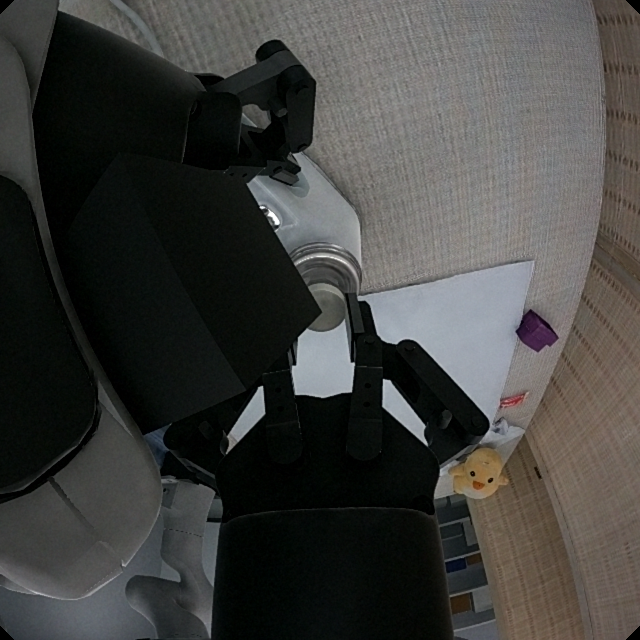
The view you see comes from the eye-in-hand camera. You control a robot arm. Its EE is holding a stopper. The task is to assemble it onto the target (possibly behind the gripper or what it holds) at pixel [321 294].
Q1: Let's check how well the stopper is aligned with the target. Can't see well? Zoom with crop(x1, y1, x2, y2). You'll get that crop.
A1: crop(270, 250, 370, 350)
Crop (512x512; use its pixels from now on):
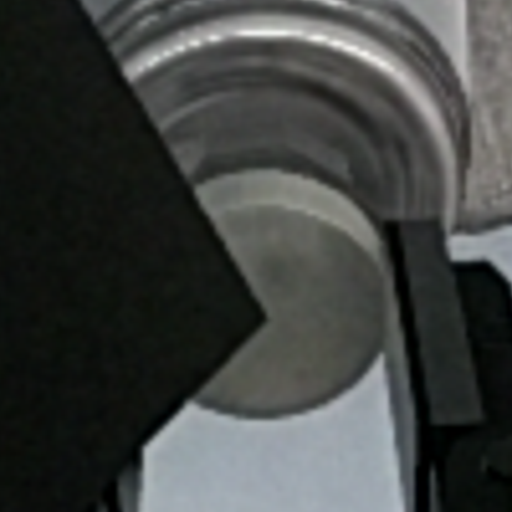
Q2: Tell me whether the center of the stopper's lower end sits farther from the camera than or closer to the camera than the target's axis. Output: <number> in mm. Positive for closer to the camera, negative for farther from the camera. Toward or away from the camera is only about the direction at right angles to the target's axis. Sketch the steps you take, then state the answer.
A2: Leading end at (261, 281), target at (261, 228)
Gap along the axis ≈ 5.5 mm
Pushed straight on, it lands at (259, 254)
Its miss has a component of 25.6 px farther from the camera
Scale that way ≈ 6.59 px/mm
Offset = 25.6 / 6.59 = 3.9 mm
Final answer: -3.9
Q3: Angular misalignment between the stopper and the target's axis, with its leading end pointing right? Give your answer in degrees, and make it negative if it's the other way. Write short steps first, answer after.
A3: Leading end at (261, 281)
10 mm back along its center line: (262, 327)
If it were straight, that would be at (264, 334)
The difference has a component of 1.9 px left
At about 8.67 px/mm, that's 1.9 / 8.67 = 0.2 mm
Its rear end leans asin(0.2 / 10) = 1° that way, so its leading end points right
Final answer: 1
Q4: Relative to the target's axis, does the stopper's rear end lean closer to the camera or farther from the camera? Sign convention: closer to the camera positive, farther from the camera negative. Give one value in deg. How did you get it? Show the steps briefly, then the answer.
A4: Leading end at (261, 281)
10 mm back along its center line: (262, 327)
If it were straight, that would be at (264, 334)
The difference has a component of 6.6 px closer to the camera
At about 6.7 px/mm, that's 6.6 / 6.7 = 1.0 mm
Its rear end leans asin(1.0 / 10) = 6° that way, so its leading end points farther from the camera
Final answer: 6
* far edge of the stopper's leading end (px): (267, 383)
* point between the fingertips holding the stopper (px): (262, 322)
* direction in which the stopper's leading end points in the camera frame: [-0.01, -0.57, 0.82]
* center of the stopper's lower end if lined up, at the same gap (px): (262, 255)
